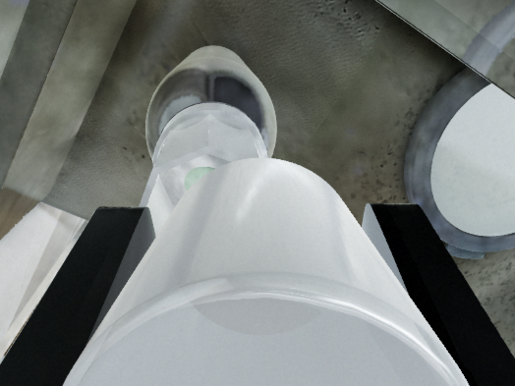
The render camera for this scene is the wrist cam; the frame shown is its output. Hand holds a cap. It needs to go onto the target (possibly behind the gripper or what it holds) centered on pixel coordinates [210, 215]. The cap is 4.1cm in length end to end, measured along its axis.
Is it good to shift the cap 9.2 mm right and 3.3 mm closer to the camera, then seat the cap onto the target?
No. That move goes the wrong way. Tilt the cap's tail end 6° right and 10° farther from the camera, pivoting on its leading end. Move the cap 9.2 mm left and 3.3 mm closer to the camera. Then push it straight on.

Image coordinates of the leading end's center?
[260, 252]

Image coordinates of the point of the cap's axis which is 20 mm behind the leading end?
[261, 318]

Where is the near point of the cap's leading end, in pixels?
[255, 157]

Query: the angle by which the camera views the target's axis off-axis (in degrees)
29

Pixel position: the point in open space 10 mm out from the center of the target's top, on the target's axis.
[209, 243]

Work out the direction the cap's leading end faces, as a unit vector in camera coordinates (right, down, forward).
[0.01, -0.15, 0.99]

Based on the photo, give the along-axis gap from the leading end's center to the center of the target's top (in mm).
9.8

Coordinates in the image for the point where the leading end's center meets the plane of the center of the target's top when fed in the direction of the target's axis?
[255, 225]

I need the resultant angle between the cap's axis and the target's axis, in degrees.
12
